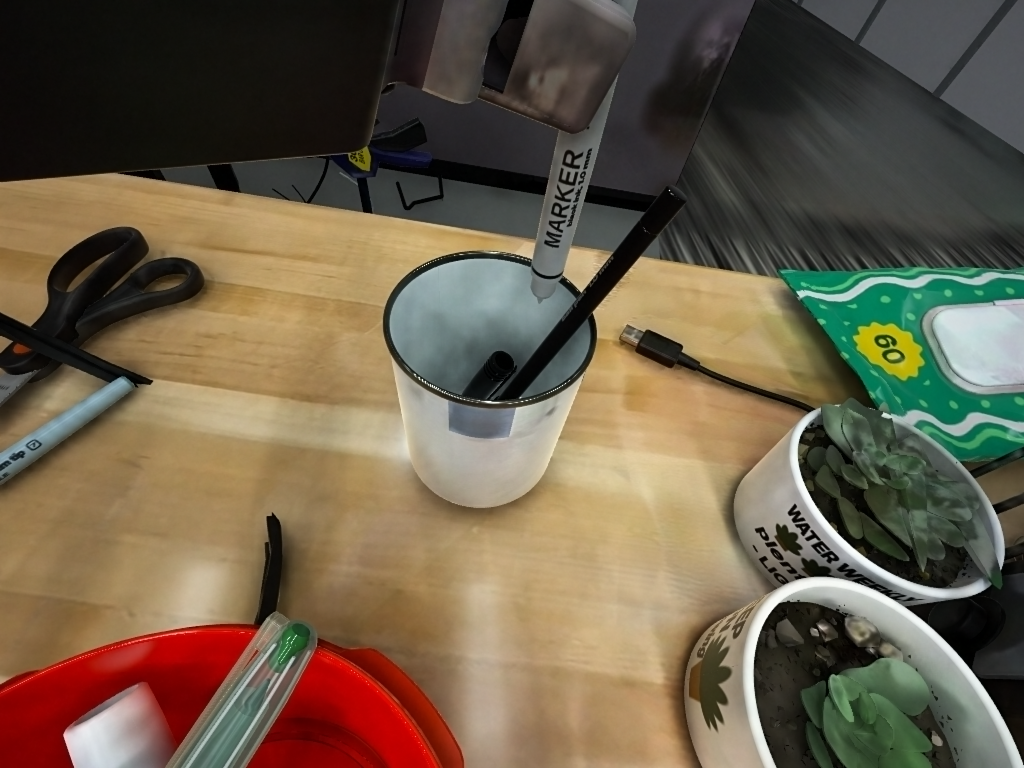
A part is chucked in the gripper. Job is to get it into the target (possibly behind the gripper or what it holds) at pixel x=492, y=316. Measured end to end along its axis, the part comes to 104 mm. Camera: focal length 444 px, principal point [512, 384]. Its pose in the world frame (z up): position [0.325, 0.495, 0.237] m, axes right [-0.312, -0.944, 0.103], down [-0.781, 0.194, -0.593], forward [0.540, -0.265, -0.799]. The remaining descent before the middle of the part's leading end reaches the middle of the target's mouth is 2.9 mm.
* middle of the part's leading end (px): [539, 302]
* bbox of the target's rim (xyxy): [390, 253, 591, 399]
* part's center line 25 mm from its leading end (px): [552, 248]
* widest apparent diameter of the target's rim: 204 px
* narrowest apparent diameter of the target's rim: 145 px
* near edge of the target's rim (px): [476, 398]
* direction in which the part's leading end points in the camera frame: [-0.11, 0.51, 0.85]
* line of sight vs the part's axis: 42 degrees
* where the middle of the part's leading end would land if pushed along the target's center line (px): [538, 308]
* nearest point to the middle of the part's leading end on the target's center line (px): [493, 310]
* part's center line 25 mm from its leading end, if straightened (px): [551, 243]
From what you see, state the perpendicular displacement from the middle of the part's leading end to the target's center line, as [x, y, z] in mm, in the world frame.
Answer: [-0.2, 17.0, 0.0]
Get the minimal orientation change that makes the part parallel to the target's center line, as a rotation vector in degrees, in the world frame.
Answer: [1, 5, 0]
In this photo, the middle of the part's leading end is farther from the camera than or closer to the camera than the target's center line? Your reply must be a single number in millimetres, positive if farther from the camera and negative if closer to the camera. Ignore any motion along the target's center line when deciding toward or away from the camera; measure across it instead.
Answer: 7.3
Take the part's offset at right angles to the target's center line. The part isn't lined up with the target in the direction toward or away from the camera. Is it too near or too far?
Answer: Too far
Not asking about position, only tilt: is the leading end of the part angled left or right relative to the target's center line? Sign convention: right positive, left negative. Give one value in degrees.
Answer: -1
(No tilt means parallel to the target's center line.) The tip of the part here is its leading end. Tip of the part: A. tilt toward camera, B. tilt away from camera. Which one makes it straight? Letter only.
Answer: A
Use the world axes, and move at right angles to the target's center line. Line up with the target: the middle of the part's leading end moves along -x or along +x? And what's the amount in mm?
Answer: 0.2 mm -x
